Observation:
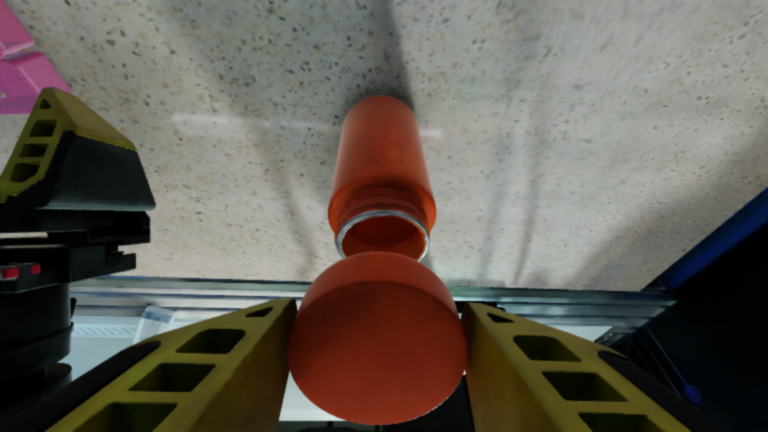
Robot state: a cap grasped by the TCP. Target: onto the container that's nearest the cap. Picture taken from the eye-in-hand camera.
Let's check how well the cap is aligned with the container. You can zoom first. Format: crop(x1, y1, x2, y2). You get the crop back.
crop(260, 120, 550, 410)
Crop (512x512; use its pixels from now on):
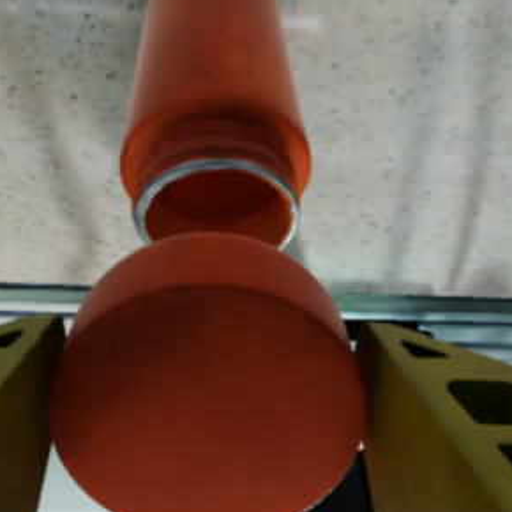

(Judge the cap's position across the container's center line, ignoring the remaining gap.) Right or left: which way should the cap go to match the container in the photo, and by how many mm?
Right, 2 mm

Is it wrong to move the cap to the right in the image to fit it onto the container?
No

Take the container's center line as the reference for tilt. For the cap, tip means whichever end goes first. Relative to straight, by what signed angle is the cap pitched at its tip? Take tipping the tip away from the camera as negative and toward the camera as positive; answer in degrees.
-25.2°

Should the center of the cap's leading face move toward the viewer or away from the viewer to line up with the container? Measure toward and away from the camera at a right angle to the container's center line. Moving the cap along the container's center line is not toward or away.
away

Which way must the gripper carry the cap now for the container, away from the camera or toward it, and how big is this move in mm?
Away from the camera, 6 mm.
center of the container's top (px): (217, 223)
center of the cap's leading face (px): (208, 350)
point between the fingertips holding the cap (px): (209, 343)
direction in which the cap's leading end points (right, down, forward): [-0.01, -0.32, 0.95]
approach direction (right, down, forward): [-0.02, -0.69, 0.72]
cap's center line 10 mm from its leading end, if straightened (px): (209, 403)
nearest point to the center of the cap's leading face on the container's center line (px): (220, 364)
